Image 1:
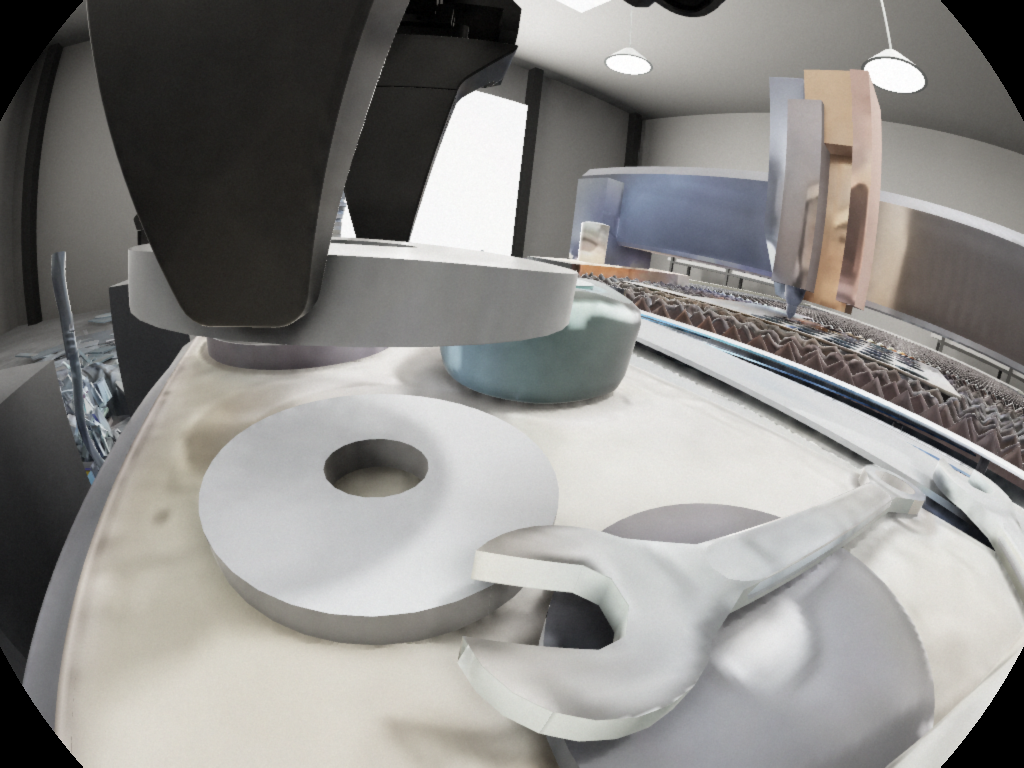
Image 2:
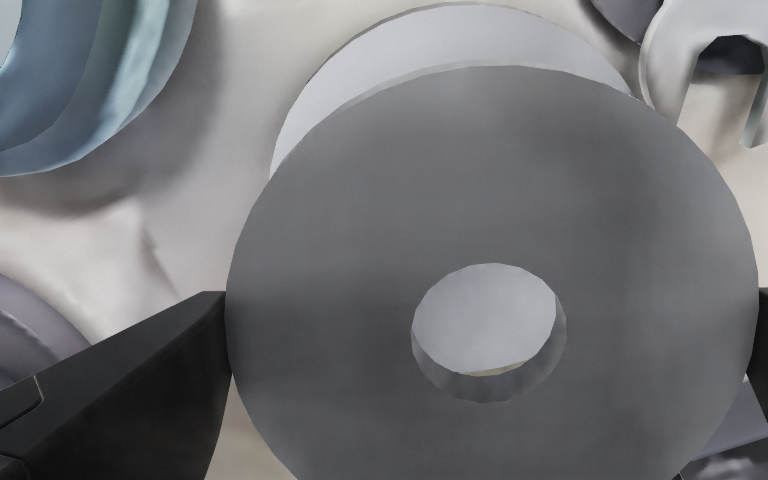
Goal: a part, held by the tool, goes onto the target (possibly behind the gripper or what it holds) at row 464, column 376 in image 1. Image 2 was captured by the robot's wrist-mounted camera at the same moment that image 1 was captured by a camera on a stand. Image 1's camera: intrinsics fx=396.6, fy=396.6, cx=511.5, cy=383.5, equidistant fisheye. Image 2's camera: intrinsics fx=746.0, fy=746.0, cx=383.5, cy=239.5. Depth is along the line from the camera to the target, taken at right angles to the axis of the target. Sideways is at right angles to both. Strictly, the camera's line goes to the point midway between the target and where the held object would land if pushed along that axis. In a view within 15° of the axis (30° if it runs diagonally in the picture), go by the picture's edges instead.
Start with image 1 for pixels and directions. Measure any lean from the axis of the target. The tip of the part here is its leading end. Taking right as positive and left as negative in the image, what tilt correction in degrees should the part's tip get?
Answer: 3.0°

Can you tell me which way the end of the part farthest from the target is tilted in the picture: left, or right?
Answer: Right
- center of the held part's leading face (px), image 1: (351, 286)
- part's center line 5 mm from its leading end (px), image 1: (353, 257)
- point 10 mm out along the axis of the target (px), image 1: (373, 421)
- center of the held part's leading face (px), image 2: (482, 312)
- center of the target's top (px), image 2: (461, 206)
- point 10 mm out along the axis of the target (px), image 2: (466, 225)
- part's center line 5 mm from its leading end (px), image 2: (486, 327)
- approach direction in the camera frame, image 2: [0.01, -0.38, 0.92]
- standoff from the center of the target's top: 35.6 mm
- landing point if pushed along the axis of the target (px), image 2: (462, 225)
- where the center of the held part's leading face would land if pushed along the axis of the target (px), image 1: (357, 464)
